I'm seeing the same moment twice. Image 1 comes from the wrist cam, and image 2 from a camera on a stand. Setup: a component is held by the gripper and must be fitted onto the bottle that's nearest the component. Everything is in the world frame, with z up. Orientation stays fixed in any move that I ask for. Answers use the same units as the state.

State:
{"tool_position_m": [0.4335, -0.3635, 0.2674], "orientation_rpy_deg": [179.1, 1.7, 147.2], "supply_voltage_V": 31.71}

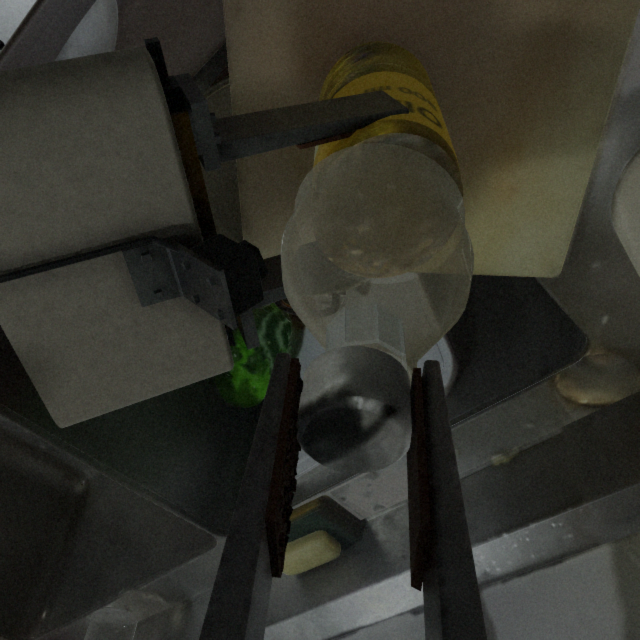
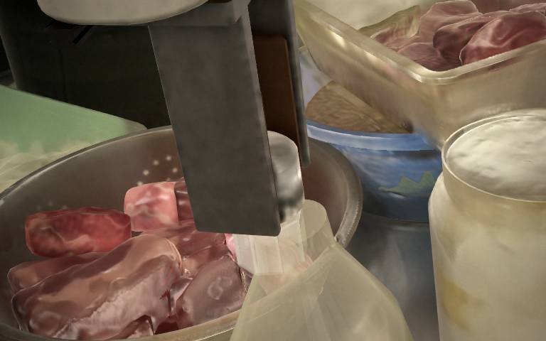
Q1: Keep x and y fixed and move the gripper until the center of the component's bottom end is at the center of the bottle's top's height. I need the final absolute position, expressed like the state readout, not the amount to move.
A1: [0.4335, -0.3635, 0.2608]
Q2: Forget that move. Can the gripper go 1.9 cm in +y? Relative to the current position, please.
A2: [0.0000, 0.0190, 0.0000]
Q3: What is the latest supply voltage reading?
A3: 31.71 V
